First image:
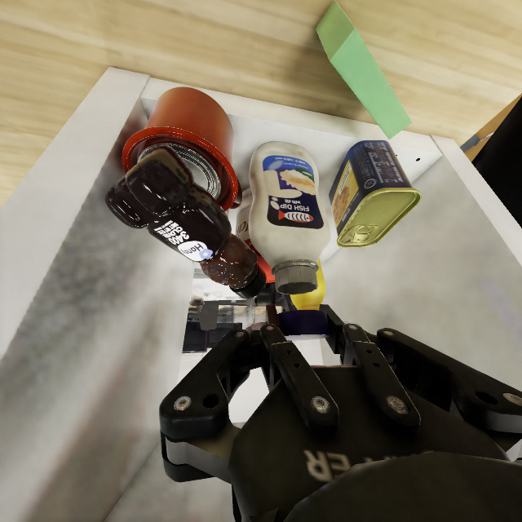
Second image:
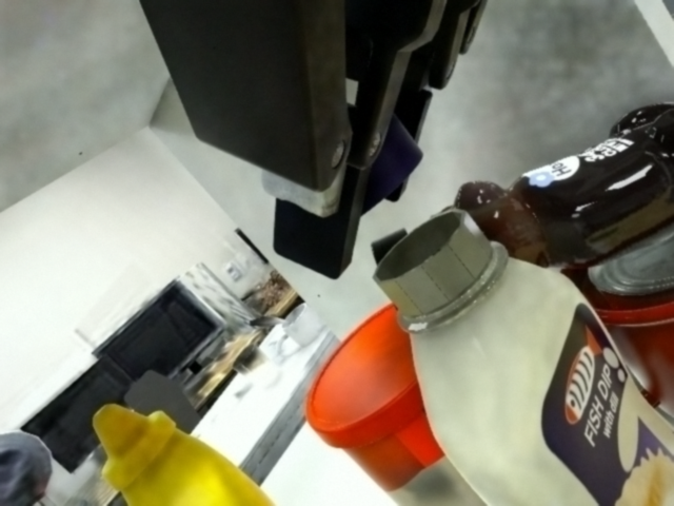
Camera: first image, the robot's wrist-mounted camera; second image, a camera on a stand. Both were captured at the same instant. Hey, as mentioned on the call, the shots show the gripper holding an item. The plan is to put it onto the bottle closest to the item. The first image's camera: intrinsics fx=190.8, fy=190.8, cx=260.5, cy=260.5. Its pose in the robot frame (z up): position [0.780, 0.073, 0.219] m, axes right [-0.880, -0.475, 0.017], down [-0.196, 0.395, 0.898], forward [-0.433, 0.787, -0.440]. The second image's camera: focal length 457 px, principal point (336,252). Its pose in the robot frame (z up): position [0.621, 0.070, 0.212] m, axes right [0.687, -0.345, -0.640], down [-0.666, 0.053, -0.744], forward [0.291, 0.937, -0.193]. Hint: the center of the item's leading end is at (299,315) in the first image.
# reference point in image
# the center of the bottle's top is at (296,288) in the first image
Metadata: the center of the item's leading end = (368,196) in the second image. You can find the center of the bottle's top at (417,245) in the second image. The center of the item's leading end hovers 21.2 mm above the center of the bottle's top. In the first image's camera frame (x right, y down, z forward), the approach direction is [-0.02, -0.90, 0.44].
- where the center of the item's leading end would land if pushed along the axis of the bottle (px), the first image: (296,289)
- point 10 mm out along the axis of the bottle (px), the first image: (297,300)
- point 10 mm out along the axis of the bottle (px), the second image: (397,220)
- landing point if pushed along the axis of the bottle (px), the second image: (411,248)
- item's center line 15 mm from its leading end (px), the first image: (301,335)

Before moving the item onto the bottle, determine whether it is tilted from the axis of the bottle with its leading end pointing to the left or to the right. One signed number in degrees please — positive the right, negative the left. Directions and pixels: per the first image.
0.2
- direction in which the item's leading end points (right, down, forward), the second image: [0.62, 0.76, 0.21]

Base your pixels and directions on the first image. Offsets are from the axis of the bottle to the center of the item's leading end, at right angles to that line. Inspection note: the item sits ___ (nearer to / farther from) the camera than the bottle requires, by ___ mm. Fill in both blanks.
Farther from, 2.0 mm
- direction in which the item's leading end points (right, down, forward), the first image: [-0.01, -0.89, 0.47]
